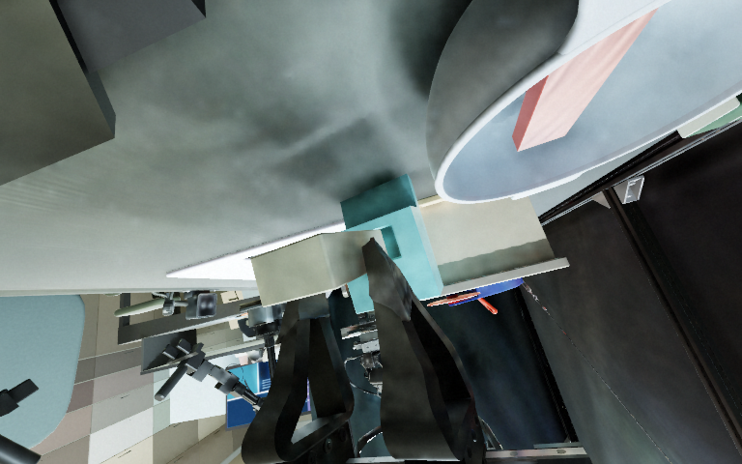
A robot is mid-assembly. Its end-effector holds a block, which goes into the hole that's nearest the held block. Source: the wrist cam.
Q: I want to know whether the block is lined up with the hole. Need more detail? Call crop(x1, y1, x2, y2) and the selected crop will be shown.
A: crop(260, 150, 450, 340)
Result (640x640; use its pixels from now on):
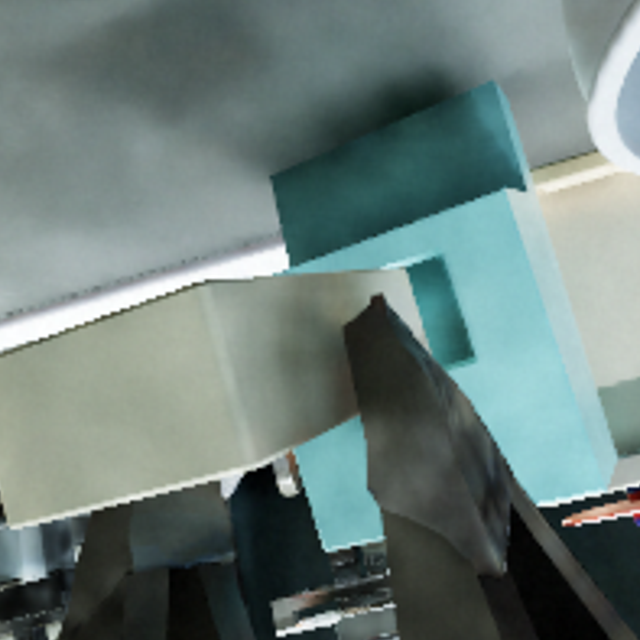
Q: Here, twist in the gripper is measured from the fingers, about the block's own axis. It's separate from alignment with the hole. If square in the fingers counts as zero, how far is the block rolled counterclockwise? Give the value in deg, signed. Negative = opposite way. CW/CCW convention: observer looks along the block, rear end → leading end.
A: -5.6
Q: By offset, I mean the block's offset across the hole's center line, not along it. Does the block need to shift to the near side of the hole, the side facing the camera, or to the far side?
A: far
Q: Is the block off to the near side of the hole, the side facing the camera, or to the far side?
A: near
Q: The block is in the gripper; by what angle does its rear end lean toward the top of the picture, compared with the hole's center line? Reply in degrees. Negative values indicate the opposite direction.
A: 0.6
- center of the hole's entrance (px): (377, 330)
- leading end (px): (340, 344)
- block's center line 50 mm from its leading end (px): (194, 385)
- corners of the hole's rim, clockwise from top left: (285, 302), (440, 247), (477, 362), (318, 408)
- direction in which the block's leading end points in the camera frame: [0.36, -0.03, 0.93]
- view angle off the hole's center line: 22.4°
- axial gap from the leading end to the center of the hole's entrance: 30.4 mm
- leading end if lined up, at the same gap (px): (320, 348)
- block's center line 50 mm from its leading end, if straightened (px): (191, 390)
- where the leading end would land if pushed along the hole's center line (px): (395, 327)
